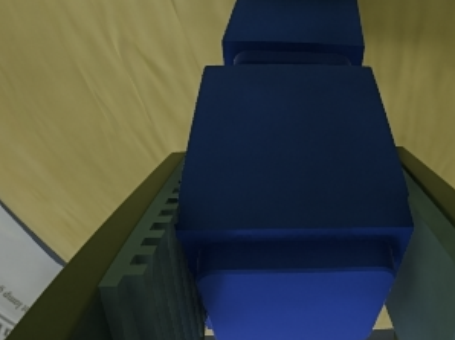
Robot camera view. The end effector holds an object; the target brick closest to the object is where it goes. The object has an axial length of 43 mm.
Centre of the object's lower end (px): [286, 127]
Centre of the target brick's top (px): [290, 109]
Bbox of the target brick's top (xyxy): [229, 61, 354, 152]
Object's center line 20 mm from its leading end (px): [289, 198]
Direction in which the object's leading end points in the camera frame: [-0.06, -0.79, 0.60]
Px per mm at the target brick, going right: 4.2
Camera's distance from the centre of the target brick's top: 10.3 cm
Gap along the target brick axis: 10.6 mm
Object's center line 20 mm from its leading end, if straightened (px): [280, 200]
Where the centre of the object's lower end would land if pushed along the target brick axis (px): [289, 96]

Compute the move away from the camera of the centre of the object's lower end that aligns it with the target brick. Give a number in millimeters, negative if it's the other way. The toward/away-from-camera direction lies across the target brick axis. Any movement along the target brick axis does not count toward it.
3.9

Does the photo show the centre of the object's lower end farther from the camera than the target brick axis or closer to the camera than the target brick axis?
Closer

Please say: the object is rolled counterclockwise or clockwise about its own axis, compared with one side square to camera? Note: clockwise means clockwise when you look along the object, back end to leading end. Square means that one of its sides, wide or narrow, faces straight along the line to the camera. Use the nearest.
Clockwise

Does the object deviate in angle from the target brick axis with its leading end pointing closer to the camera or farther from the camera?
Farther

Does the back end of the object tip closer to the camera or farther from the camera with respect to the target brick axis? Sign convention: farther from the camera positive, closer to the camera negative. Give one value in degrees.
-2

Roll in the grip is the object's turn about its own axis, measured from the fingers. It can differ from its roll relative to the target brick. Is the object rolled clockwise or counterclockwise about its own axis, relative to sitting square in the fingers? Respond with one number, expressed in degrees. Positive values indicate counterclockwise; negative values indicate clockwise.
-1

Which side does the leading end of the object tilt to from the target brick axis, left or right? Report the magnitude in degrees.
4 degrees left

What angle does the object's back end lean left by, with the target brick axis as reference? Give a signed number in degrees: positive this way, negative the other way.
-4
